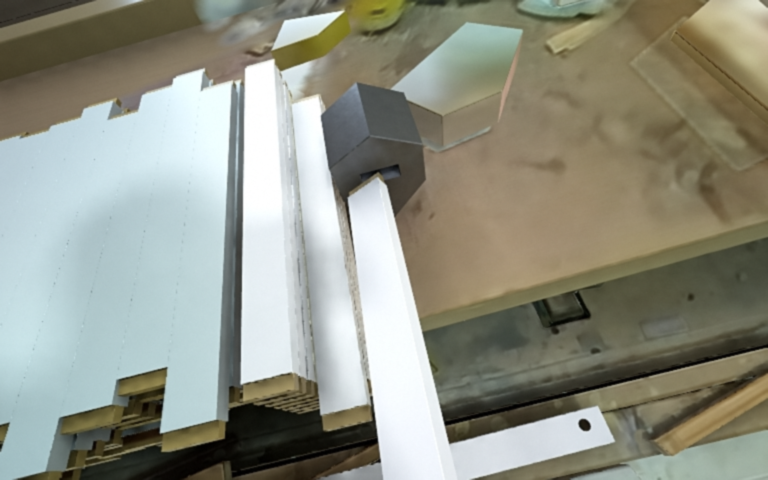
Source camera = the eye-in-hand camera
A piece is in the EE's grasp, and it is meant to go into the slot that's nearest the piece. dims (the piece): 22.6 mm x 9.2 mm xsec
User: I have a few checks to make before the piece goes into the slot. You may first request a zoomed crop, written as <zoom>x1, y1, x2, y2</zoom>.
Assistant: <zoom>300, 110, 470, 280</zoom>
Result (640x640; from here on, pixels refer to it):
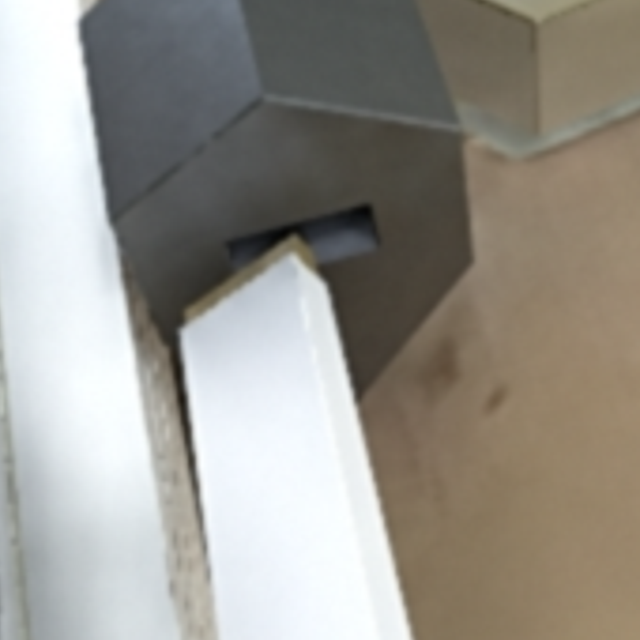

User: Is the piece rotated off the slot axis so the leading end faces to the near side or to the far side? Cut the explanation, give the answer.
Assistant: far side

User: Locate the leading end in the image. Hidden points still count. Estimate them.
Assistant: (247, 280)

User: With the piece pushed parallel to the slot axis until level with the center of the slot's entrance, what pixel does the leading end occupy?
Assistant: (243, 265)

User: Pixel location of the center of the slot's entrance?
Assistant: (302, 245)

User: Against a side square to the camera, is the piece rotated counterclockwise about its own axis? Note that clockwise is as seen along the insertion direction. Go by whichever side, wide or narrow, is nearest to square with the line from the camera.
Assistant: yes

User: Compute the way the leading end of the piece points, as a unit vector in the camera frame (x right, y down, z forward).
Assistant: [-0.15, -0.74, 0.65]

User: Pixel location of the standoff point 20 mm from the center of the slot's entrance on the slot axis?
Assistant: (327, 341)

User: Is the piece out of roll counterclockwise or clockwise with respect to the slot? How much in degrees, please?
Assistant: 26° counterclockwise

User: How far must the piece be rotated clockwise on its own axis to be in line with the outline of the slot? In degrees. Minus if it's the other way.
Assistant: +26
